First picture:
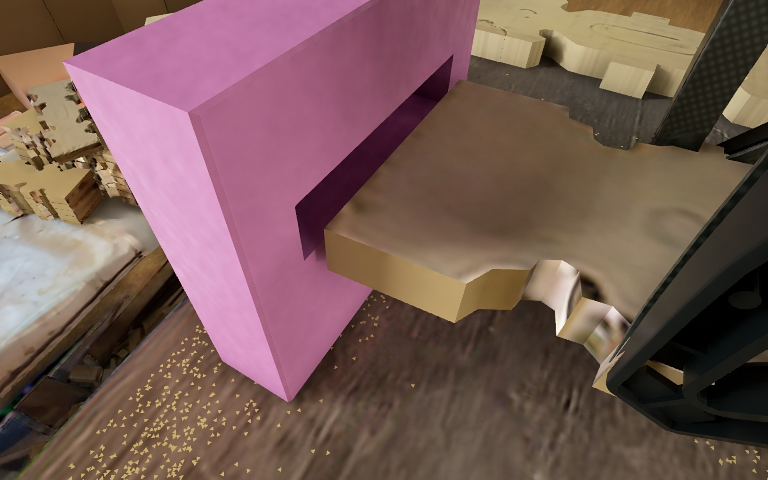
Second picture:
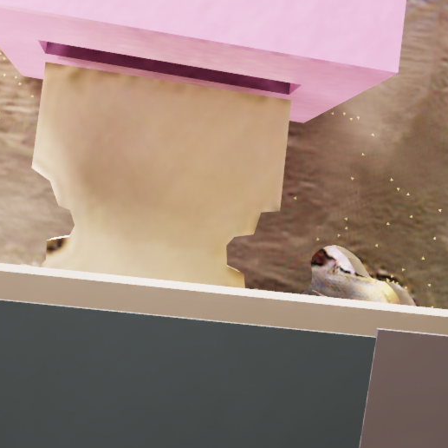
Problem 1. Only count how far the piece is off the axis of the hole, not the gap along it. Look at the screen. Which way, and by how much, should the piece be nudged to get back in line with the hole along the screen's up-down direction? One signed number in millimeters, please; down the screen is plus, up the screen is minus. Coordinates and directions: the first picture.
-2.8 mm

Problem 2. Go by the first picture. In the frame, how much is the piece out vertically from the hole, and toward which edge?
2.8 mm, toward the bottom edge

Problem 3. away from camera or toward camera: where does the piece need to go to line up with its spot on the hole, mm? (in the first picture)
toward camera, 3.0 mm
